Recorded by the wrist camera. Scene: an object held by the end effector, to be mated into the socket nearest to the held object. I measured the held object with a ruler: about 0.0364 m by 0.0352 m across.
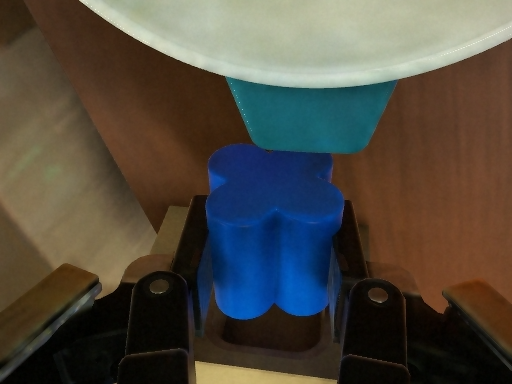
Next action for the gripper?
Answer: Turn the object 12.0° clockwise, as seen from its back end. Then guide it straight in.
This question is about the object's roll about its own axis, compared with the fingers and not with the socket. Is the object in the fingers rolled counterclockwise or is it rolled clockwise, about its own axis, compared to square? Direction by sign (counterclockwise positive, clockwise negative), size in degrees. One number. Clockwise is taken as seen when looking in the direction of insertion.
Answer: 6.6
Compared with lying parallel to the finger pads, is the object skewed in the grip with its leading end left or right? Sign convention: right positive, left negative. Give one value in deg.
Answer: 0.2
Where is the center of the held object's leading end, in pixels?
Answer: (271, 273)
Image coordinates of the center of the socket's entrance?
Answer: (271, 302)
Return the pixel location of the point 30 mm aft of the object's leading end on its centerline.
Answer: (272, 205)
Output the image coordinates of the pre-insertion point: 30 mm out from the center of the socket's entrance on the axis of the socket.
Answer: (272, 241)
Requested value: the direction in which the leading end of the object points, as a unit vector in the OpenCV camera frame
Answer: [0.01, 0.76, 0.65]
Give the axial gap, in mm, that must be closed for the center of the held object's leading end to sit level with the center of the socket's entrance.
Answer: 15 mm
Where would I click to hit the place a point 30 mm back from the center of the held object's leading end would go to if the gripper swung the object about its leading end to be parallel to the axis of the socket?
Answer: (272, 205)
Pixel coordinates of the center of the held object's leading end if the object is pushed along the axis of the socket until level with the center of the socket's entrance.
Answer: (270, 300)
